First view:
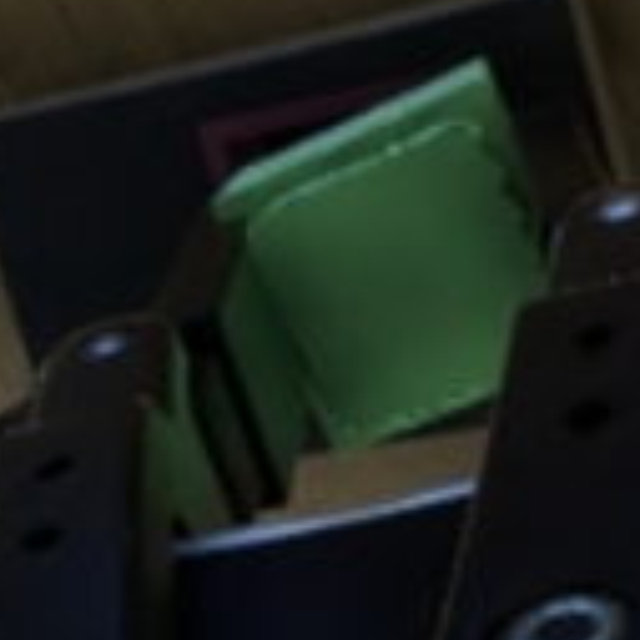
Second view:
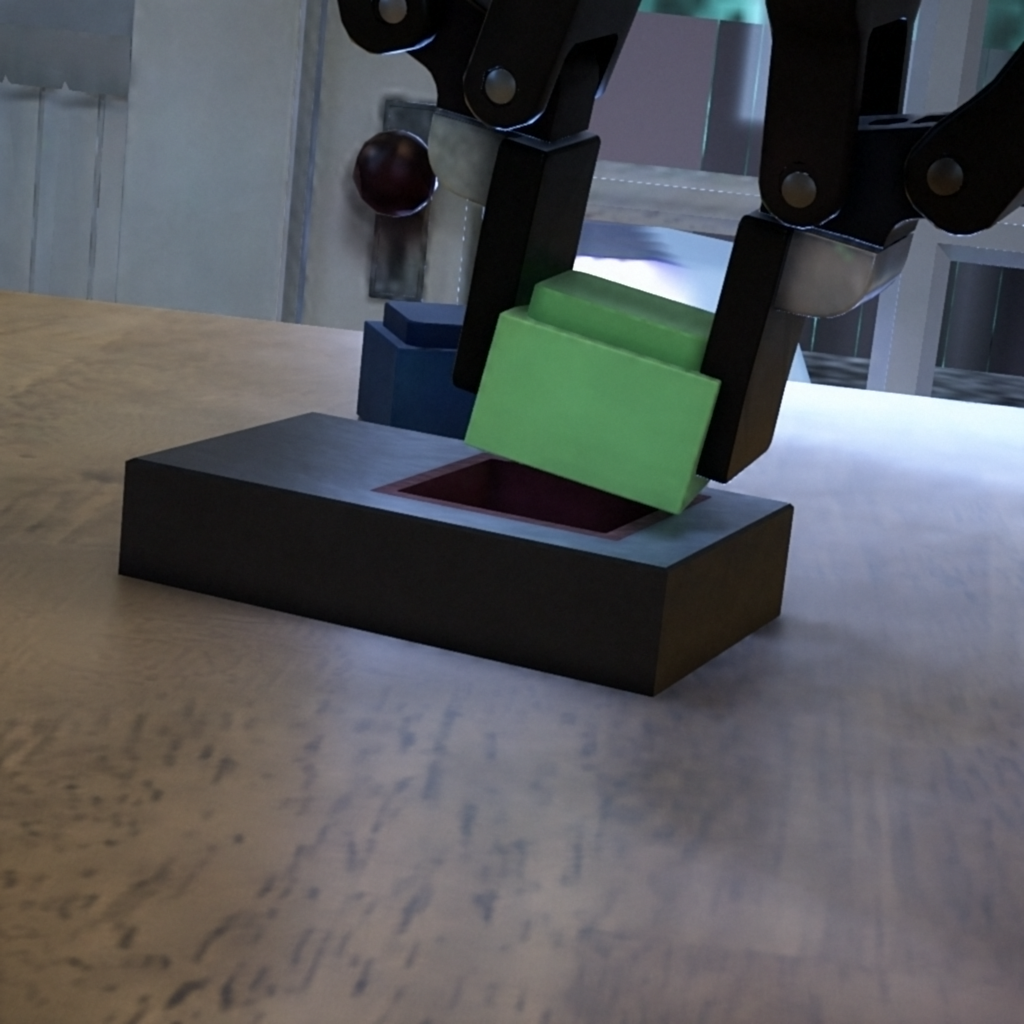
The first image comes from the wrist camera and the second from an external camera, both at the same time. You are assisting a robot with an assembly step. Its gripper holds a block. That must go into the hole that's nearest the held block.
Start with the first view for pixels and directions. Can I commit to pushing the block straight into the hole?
No. Tilt the block's rear end 8.4 degrees left and 5.2 degrees toward the bottom of the picture, pivoting on its leading end. Turn it 10.7 degrees clockwise, as seen from its rear end. Shift the block 5.9 mm left and 2.7 mm toward the bottom of the picture. Then push it straight in.
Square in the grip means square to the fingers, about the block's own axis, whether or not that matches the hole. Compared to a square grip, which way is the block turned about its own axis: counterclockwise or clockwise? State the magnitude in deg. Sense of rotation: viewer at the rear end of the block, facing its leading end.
8.8 degrees counterclockwise
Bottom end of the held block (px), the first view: [417, 234]
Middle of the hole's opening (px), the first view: [378, 237]
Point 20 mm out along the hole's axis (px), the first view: [338, 291]
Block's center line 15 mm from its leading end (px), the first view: [411, 264]
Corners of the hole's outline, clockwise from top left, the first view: [222, 141], [471, 83], [538, 331], [291, 376]
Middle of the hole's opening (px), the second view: [545, 493]
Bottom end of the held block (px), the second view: [593, 461]
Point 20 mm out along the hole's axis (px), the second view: [560, 357]
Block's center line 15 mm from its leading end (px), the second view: [622, 362]
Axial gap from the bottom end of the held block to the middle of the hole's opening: 5.8 mm
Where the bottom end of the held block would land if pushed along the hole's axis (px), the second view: [588, 500]
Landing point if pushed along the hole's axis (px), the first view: [426, 220]
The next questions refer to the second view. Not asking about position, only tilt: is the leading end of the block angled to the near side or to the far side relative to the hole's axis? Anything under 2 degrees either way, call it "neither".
neither
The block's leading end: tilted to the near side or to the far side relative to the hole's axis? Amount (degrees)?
1.2 degrees to the far side
